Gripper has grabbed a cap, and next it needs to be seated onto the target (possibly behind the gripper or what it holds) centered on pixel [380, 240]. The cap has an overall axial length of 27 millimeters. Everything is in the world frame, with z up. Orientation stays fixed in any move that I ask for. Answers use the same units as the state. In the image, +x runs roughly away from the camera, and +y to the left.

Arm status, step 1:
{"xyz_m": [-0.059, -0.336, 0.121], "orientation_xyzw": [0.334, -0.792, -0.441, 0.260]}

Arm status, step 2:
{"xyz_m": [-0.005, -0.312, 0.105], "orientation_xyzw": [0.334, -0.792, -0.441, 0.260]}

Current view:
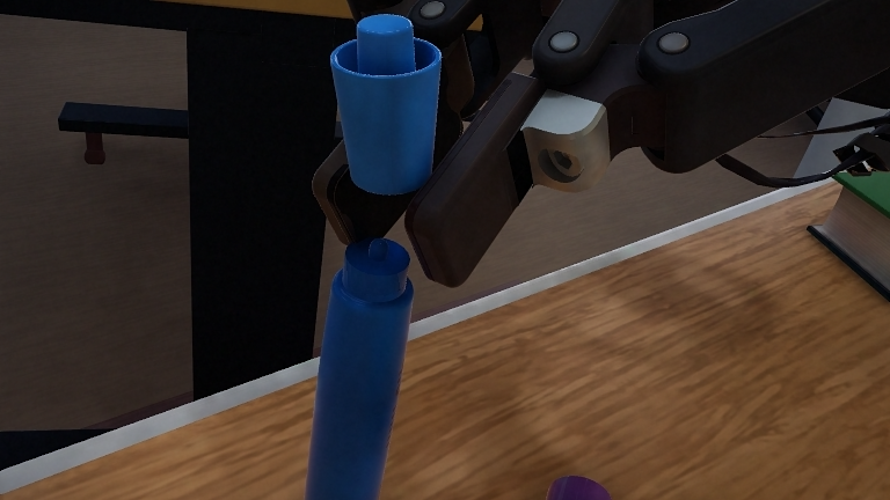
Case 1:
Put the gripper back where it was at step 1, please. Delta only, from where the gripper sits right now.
[-0.054, -0.024, 0.016]

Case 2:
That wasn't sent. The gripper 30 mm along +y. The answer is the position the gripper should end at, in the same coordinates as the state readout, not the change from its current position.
[-0.005, -0.282, 0.105]

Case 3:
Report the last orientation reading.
[0.334, -0.792, -0.441, 0.260]
